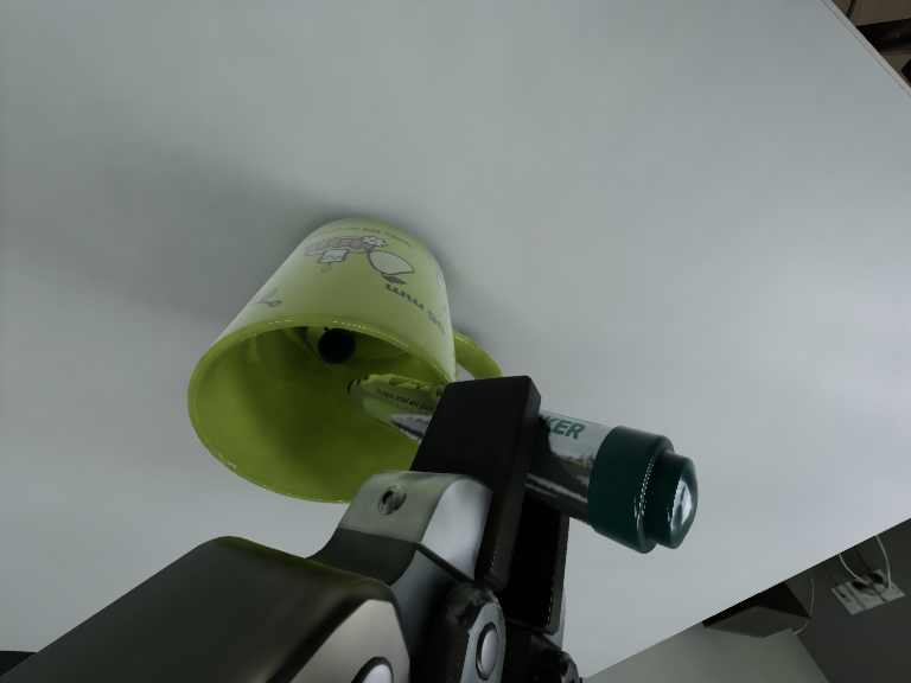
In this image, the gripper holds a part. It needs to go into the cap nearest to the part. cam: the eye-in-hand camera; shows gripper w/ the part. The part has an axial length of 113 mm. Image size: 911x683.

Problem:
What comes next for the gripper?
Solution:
Tilt the part's rear end 9° left and 6° down in the image, pivoting on its leading end. Move the part 5.7 mm right and 7.2 mm up in the image. Then guide it straight in.
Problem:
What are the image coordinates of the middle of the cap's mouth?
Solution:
x=337, y=346
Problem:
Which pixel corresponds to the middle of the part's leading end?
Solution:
x=351, y=386
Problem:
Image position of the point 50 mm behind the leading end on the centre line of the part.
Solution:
x=434, y=416
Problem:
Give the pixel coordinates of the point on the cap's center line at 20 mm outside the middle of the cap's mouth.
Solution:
x=351, y=356
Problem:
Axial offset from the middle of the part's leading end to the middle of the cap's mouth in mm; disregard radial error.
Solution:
35.7 mm
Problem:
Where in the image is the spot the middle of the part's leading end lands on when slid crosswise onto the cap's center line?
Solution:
x=364, y=366
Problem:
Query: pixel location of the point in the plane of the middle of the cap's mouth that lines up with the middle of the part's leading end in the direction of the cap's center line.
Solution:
x=326, y=362
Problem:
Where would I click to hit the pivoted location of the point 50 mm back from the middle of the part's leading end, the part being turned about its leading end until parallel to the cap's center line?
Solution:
x=410, y=443
